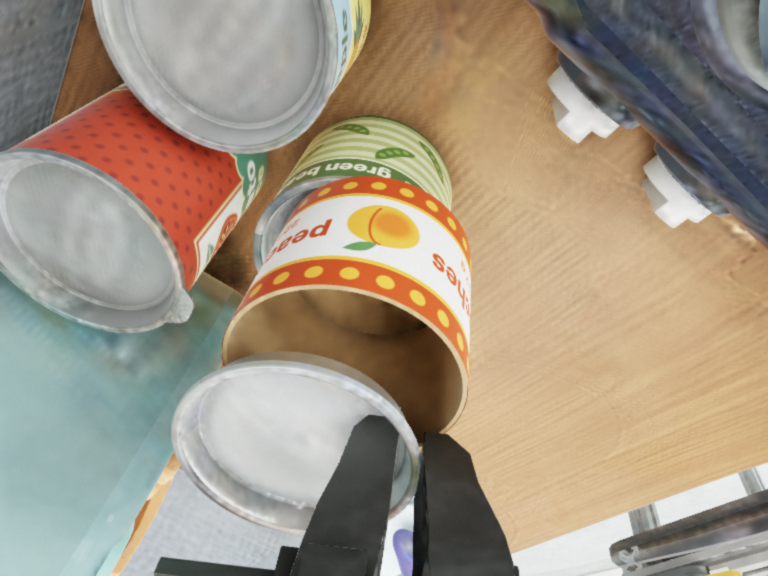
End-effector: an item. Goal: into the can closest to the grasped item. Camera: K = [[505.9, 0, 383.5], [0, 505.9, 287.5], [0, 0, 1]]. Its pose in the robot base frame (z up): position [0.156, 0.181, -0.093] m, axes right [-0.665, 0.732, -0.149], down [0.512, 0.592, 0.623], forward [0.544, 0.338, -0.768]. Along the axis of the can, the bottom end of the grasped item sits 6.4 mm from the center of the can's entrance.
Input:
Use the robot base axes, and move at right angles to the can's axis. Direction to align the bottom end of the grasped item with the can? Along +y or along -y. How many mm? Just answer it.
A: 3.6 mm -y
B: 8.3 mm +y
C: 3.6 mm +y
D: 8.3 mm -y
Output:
A

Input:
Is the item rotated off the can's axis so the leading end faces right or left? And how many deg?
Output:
Left, 1 degree

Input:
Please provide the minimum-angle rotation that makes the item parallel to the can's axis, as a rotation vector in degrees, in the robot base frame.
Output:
[-3, 7, 0]

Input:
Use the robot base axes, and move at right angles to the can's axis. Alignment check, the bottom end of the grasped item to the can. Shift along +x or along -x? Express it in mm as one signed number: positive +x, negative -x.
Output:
-20.1

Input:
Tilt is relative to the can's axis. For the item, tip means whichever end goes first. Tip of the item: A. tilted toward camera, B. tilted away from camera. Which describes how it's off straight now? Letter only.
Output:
B

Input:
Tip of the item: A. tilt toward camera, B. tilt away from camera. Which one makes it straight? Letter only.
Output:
A

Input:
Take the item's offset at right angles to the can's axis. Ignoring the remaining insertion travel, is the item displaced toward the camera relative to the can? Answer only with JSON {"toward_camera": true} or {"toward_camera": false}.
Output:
{"toward_camera": false}

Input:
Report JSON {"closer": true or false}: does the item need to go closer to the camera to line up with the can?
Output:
{"closer": true}

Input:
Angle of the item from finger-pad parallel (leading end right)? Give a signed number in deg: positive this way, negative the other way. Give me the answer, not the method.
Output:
2
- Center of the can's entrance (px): (342, 381)
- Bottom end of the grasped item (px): (303, 435)
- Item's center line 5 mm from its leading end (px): (298, 449)
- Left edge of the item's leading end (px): (196, 406)
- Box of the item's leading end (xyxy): [196, 350, 411, 502]
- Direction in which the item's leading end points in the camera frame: [0.10, -0.53, 0.84]
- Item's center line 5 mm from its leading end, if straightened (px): (298, 450)
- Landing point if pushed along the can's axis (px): (309, 416)
